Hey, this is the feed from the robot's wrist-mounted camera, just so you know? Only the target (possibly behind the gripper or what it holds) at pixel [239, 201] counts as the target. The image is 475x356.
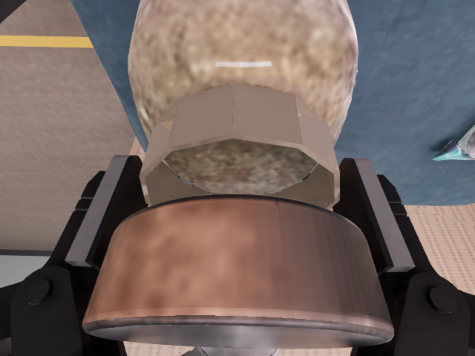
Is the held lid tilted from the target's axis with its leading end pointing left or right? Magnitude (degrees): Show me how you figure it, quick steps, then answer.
Leading end at (238,255)
20 mm back along its center line: (236,340)
If it were straight, that would be at (236,340)
The difference has a component of 0.2 px right
At about 4.28 px/mm, that's 0.2 / 4.28 = 0.0 mm
Its tail end leans asin(0.0 / 20) = 0° that way
Answer: 0°
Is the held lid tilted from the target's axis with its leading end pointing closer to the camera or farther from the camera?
Farther
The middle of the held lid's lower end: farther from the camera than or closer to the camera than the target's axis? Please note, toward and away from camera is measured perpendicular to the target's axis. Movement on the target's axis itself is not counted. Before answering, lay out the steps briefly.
Leading end at (238,255), target at (239,201)
Gap along the axis ≈ 15.2 mm
Pushed straight on, it lands at (239,206)
Its miss has a component of 4.4 px farther from the camera
Scale that way ≈ 1.5 px/mm
Offset = 4.4 / 1.5 = 2.9 mm
Answer: Farther
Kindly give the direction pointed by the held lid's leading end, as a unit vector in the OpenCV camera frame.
[0.02, -0.80, 0.60]
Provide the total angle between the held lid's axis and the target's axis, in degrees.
3
